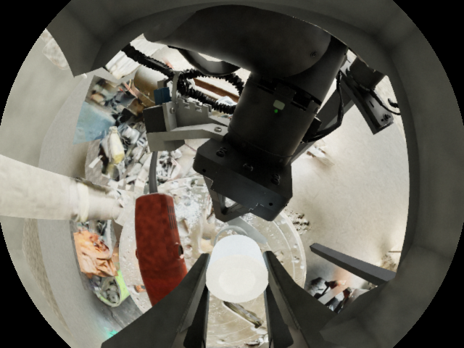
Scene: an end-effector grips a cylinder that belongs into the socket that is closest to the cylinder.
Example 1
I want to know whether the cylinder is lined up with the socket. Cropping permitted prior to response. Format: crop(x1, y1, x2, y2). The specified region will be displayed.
crop(190, 210, 290, 310)
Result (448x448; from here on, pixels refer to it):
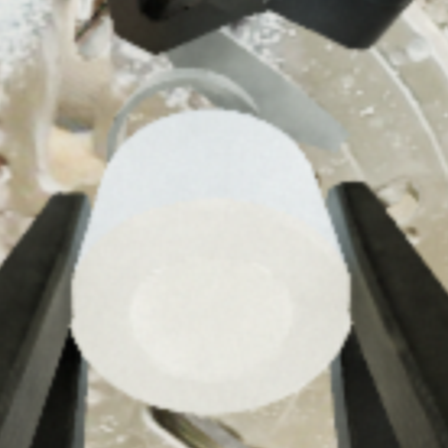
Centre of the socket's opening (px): (187, 157)
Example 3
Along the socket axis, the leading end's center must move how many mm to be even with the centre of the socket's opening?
Unclear from nearly end-on: probably 57 to 76 mm. A side view would settle it.
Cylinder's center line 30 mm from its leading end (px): (211, 313)
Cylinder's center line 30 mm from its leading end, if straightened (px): (206, 273)
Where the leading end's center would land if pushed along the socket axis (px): (210, 132)
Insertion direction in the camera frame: [0.03, 0.21, 0.98]
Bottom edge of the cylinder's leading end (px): (207, 290)
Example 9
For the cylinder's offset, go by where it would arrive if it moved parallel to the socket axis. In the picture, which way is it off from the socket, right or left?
right
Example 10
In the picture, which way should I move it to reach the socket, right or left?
left
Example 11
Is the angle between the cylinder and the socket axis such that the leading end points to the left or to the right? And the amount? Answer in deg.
Left, 1 deg
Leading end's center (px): (208, 204)
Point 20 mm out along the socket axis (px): (183, 177)
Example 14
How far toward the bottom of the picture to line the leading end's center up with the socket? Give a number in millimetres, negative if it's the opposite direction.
6.2
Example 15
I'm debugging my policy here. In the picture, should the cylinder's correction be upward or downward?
Downward
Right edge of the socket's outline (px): (260, 156)
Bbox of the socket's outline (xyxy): [114, 86, 259, 223]
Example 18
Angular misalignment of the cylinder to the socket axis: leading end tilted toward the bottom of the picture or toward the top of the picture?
Up
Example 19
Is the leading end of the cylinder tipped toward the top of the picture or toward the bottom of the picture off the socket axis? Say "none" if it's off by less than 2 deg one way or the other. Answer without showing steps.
Up
